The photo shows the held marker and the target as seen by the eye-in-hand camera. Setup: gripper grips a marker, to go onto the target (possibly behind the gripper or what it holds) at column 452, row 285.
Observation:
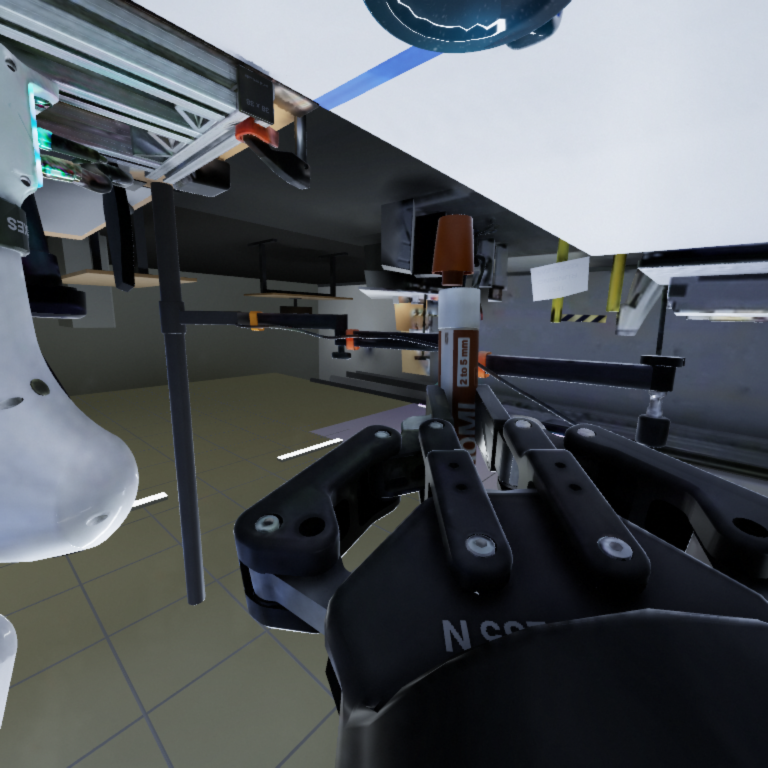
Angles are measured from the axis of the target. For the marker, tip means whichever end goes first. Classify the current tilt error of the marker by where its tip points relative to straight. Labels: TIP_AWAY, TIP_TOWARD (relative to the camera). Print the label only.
TIP_AWAY
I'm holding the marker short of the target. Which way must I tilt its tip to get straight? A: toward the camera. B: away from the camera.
A
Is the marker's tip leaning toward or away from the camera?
It's leaning away from the camera.
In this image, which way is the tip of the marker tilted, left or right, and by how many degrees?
Left, 2 degrees
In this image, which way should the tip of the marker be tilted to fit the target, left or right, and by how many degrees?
Right, 2 degrees
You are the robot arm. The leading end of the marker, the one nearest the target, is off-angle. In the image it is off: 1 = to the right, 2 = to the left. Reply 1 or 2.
2
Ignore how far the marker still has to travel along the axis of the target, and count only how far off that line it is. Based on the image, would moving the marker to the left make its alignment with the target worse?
No
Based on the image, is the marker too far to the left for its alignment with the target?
No
